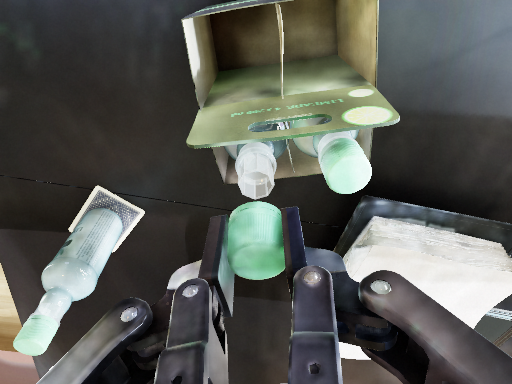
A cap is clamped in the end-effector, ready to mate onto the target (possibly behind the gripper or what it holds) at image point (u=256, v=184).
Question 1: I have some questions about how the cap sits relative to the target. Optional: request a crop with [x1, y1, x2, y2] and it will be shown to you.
[130, 110, 330, 310]
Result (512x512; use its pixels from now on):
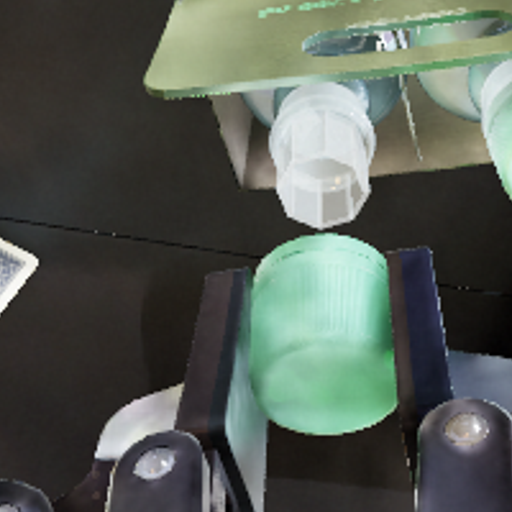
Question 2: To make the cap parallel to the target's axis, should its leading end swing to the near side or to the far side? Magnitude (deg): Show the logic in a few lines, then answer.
Leading end at (323, 286)
20 mm back along its center line: (327, 377)
If it were straight, that would be at (325, 367)
The difference has a component of 9.8 px to the far side
At about 4.62 px/mm, that's 9.8 / 4.62 = 2.1 mm
Its back end leans asin(2.1 / 20) = 6° that way, so its leading end points to the near side
Answer: Far side, 6°
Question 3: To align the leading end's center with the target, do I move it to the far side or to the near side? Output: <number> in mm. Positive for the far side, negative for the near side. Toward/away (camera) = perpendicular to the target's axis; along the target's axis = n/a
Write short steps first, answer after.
Leading end at (323, 286), target at (323, 190)
Gap along the axis ≈ 40.0 mm
Pushed straight on, it lands at (322, 168)
Its miss has a component of 21.8 px to the near side
Scale that way ≈ 3.91 px/mm
Offset = 21.8 / 3.91 = 5.6 mm
Answer: 5.6
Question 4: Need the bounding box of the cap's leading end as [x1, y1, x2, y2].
[253, 233, 394, 333]
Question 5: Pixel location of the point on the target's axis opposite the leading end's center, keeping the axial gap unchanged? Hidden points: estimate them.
(325, 310)
